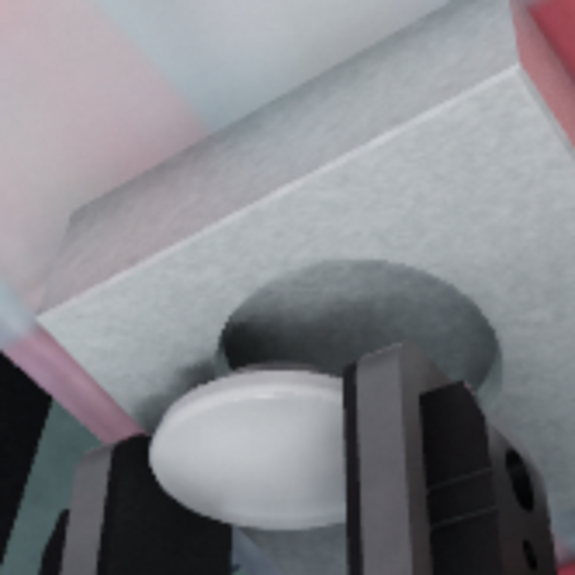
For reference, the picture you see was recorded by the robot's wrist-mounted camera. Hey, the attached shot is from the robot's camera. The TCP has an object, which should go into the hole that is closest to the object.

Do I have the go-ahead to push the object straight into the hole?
No. Swing the object's tail end 3 degrees to the left and 13 degrees toward the viewer, pivoting on its leading end. Shift the object 9 mm to the right and 4 mm toward the viewer. Then guide it straight in.
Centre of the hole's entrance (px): (358, 373)
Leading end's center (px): (282, 409)
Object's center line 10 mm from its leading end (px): (281, 486)
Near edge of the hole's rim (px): (367, 258)
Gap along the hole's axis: 3 mm
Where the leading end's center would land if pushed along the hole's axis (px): (284, 394)
